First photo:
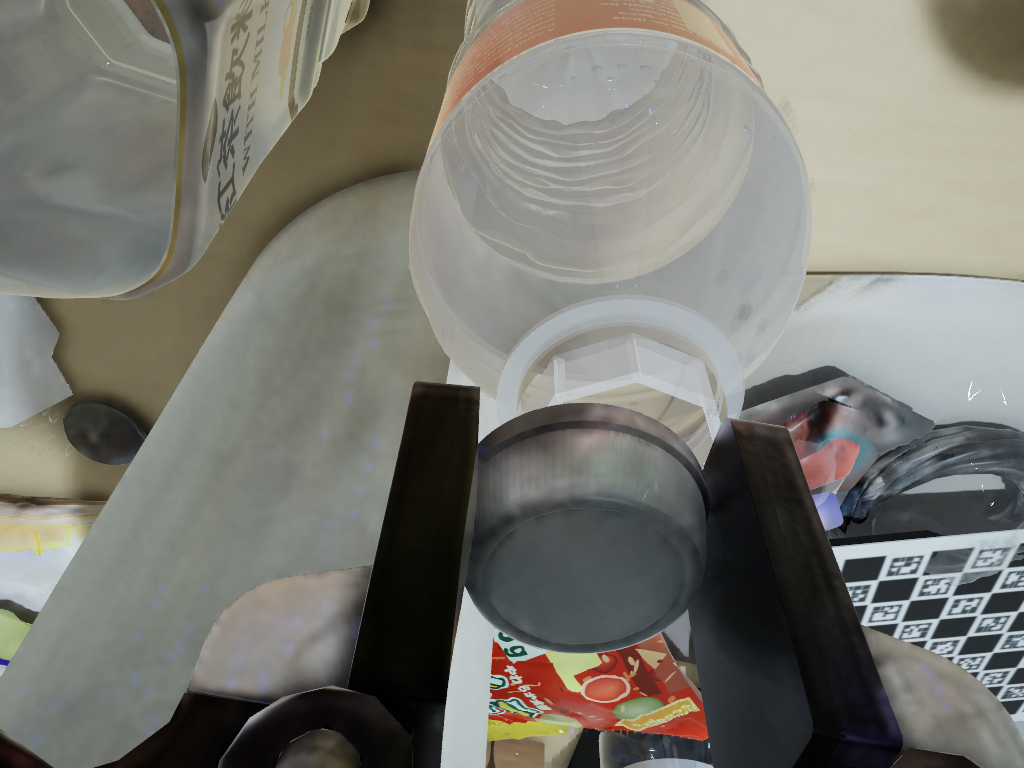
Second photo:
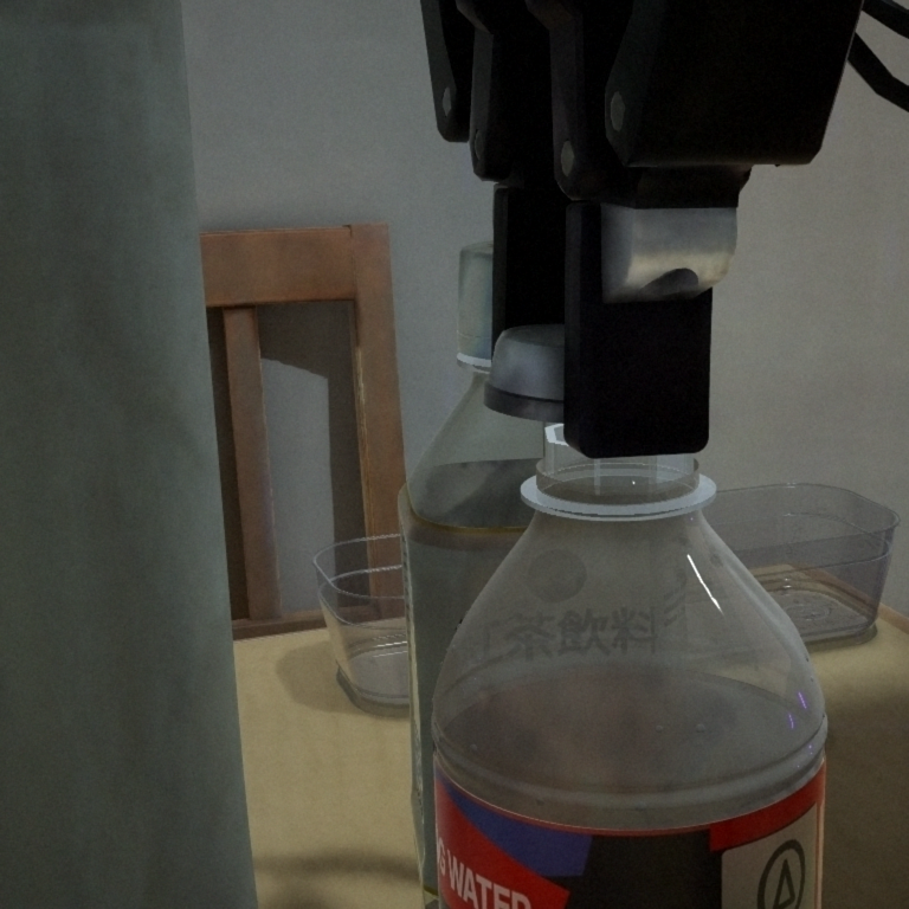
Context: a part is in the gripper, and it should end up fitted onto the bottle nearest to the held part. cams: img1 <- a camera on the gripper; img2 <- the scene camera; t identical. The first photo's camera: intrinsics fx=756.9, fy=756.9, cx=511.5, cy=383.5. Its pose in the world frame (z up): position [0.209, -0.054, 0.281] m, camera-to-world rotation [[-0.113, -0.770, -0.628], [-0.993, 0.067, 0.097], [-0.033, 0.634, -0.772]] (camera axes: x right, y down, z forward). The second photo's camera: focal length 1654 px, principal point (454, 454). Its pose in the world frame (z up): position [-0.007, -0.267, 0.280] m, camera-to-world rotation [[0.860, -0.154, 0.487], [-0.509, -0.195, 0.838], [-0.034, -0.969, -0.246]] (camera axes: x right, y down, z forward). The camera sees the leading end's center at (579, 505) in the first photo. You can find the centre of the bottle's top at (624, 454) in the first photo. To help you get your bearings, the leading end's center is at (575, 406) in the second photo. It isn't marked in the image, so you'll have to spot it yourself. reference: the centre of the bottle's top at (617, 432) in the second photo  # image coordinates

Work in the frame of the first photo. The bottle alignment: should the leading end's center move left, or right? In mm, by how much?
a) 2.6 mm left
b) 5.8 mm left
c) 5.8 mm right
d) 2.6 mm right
c
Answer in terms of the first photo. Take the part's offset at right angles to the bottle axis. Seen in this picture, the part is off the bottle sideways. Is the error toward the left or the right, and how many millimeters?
Toward the left, 5.8 mm
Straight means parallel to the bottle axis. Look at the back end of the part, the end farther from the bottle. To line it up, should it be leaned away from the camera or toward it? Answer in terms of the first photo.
Away
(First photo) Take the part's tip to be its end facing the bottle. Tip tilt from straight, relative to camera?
4° away from the camera.
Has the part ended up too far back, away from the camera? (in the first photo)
Yes
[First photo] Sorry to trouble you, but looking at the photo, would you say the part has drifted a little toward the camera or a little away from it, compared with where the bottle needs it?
away
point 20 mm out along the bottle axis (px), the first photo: (641, 600)
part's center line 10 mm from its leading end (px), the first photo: (583, 571)
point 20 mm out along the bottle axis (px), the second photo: (616, 308)
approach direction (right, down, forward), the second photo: [0.03, 0.97, 0.25]
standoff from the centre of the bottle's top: 3.7 mm
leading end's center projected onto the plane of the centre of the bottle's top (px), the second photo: (576, 429)
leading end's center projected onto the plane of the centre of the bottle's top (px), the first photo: (577, 481)
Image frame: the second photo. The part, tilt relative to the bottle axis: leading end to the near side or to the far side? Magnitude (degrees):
near side, 2°
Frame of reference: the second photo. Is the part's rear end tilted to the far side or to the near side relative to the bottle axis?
far side
